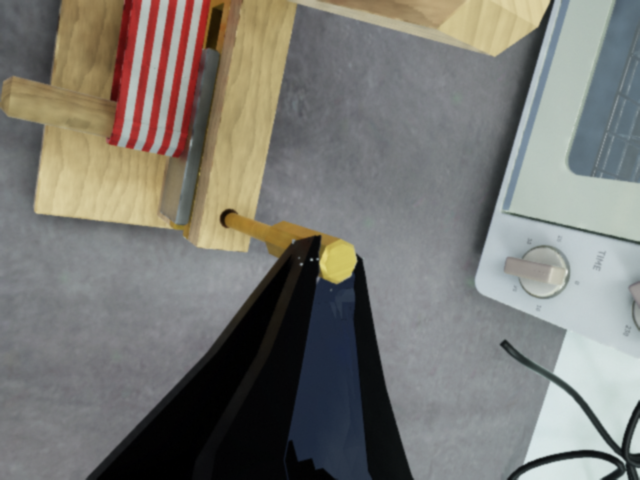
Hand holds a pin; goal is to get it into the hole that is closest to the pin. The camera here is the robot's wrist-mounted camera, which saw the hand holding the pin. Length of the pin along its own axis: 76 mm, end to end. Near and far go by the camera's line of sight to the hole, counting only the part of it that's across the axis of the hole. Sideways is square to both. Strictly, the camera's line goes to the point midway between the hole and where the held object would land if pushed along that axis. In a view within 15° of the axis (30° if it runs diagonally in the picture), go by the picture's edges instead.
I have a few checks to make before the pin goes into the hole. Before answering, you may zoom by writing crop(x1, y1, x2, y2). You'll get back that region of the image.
crop(200, 180, 300, 280)
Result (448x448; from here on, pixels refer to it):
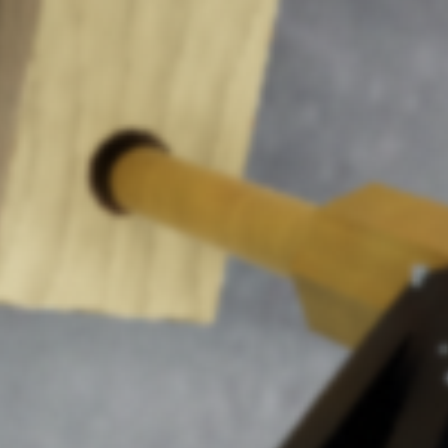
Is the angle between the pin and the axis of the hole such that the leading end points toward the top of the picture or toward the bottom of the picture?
Down
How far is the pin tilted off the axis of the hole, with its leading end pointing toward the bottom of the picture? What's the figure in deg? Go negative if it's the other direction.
3
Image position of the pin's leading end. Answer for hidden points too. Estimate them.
(137, 178)
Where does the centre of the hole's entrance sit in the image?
(130, 173)
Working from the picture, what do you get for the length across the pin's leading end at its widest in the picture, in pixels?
68 px
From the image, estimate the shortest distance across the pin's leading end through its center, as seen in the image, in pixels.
63 px
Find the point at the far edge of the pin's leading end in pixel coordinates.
(164, 193)
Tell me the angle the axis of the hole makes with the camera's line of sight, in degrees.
24 degrees
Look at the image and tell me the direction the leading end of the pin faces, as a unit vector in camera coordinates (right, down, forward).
[-0.54, -0.18, 0.82]
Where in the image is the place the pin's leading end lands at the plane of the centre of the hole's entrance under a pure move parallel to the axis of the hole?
(132, 175)
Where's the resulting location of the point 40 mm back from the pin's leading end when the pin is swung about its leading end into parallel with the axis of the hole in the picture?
(338, 289)
